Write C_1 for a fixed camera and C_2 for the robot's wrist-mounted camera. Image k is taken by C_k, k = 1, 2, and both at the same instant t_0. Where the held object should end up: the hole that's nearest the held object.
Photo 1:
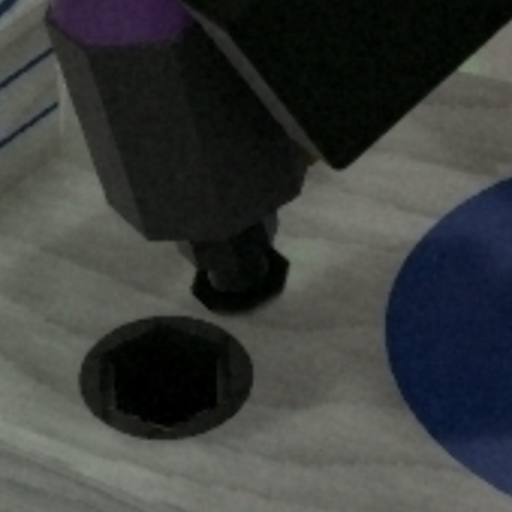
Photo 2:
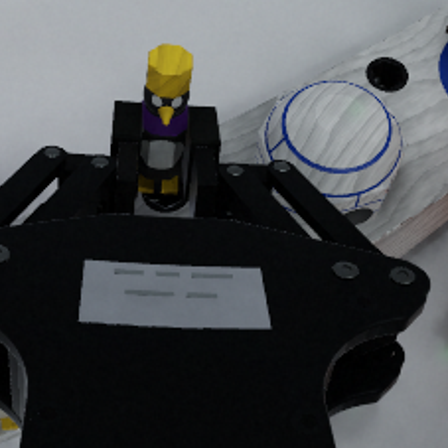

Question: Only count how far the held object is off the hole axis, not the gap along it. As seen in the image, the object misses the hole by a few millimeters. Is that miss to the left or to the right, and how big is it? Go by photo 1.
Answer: To the right, 6 mm

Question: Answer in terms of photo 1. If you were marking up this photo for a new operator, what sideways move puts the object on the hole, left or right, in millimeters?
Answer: Left, 6 mm

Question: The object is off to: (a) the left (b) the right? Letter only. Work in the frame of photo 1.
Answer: b

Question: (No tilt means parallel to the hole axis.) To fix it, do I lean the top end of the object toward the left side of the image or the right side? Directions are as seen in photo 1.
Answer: Right side

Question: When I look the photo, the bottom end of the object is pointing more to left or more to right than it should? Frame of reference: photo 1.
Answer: right
